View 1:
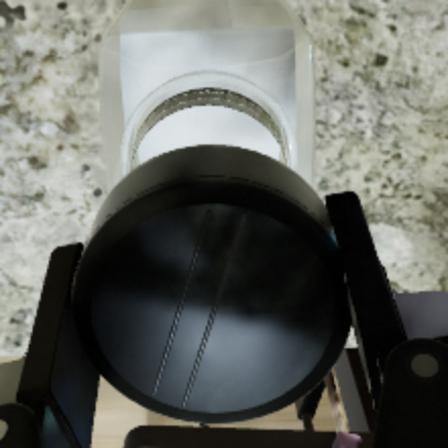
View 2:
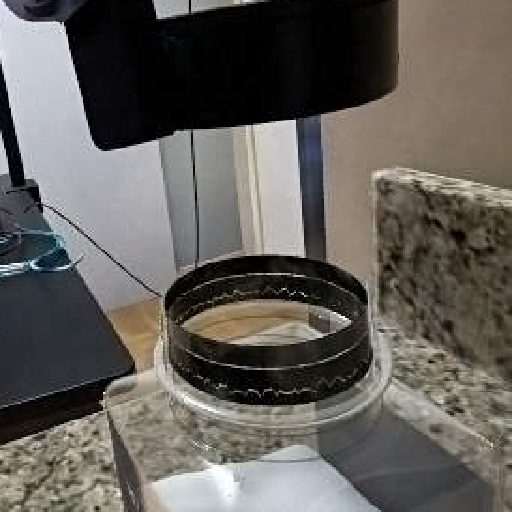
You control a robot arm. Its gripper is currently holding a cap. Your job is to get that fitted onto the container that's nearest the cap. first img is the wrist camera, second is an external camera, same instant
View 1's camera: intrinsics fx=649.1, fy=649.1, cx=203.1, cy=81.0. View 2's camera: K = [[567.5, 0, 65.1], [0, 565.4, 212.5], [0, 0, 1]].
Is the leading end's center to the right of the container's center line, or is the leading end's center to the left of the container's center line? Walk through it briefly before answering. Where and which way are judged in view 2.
Leading end at (247, 101), container at (259, 293)
Gap along the axis ≈ 47.2 mm
Pushed straight on, it lands at (265, 300)
Its miss has a component of 5.0 px right
Scale that way ≈ 4.42 px/mm
Offset = 5.0 / 4.42 = 1.1 mm
Final answer: right

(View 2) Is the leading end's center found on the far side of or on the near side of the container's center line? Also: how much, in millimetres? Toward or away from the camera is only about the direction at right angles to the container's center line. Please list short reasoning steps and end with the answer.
View 2: leading end at (247, 101), container at (259, 293)
View 1: leading end at (213, 258), container at (209, 179)
Let g be the gap along the axis, d the offset away from view 2's camera, and s the offset to the right in view 2
s ≈ 1.1 mm
In view 2 it looks 40.3 mm out along the axis: 0.89 g + 0.46 d = 40.3
In view 1 it looks 17.0 mm out along the axis: 0.43 g + 0.78 d - 0.46 s = 17.0
Solving: g = 47.1 mm, d = -3.5 mm
Final answer: near side, 3.5 mm
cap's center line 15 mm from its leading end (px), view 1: (212, 299)
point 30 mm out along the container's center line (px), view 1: (209, 232)
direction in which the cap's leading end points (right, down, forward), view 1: [0.02, -0.29, 0.96]
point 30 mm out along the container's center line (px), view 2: (249, 175)
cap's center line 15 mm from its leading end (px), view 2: (242, 27)
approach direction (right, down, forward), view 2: [0.18, 0.94, 0.30]
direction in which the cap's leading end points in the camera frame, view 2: [0.17, 0.94, 0.29]
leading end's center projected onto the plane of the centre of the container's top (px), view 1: (211, 169)
